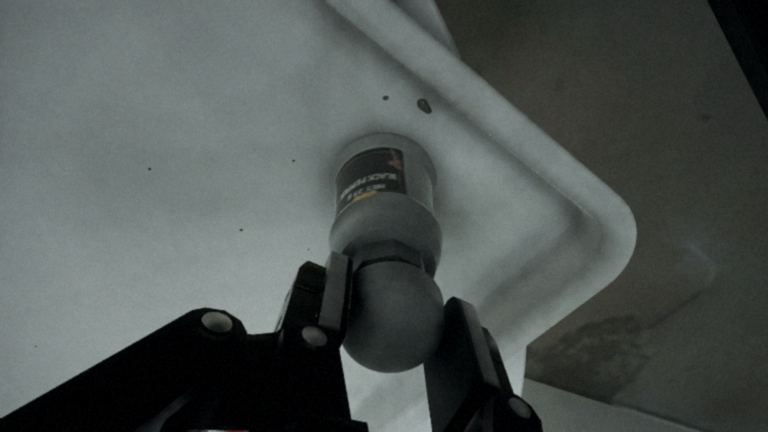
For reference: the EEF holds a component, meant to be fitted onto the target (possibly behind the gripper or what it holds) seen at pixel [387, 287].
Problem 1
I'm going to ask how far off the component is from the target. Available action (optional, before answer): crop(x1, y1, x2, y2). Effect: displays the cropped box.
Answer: crop(310, 200, 470, 360)
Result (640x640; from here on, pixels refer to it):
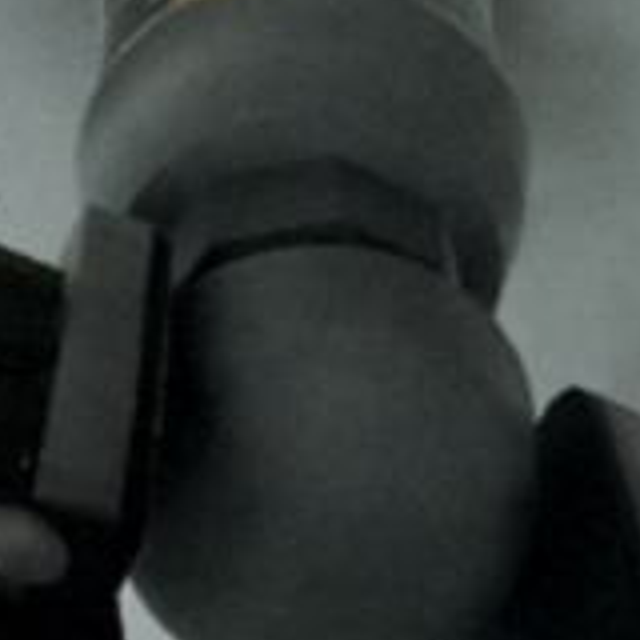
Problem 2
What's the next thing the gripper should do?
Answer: Tilt the component's tail end 12° away from the viewer, pivoting on its leading end. Then slide it straight on.
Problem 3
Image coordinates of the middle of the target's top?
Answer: (310, 351)
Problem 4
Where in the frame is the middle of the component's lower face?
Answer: (318, 441)
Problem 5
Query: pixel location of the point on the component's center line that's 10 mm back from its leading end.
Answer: (326, 519)
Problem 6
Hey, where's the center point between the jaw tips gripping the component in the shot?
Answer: (311, 416)
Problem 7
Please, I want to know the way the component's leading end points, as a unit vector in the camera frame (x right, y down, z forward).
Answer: [-0.04, -0.35, 0.94]
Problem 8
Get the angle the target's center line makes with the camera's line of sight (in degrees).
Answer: 41
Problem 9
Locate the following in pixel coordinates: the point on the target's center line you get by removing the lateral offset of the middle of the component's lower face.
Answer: (314, 438)
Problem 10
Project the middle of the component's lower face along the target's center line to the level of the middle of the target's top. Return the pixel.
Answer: (314, 353)
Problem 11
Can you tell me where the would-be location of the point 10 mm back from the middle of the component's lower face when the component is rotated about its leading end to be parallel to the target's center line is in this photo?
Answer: (323, 544)
